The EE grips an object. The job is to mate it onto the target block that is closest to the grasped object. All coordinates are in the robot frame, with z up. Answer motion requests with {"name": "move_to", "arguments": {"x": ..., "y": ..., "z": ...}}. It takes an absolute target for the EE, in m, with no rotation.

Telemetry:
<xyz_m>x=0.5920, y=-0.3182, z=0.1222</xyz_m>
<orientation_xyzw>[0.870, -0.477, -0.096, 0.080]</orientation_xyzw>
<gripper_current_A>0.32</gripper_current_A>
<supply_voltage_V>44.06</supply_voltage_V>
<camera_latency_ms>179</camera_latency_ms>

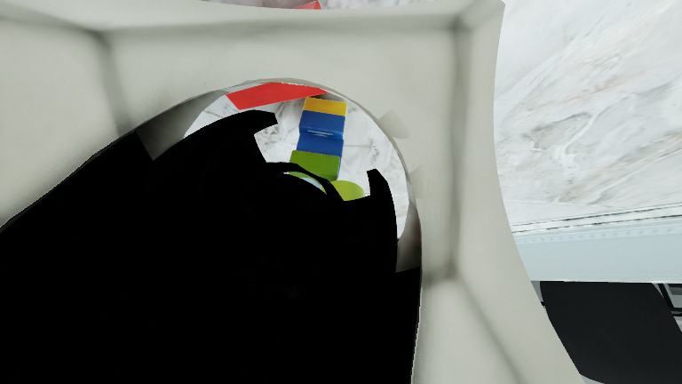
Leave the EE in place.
{"name": "move_to", "arguments": {"x": 0.5920, "y": -0.3182, "z": 0.1222}}
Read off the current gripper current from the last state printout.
0.32 A
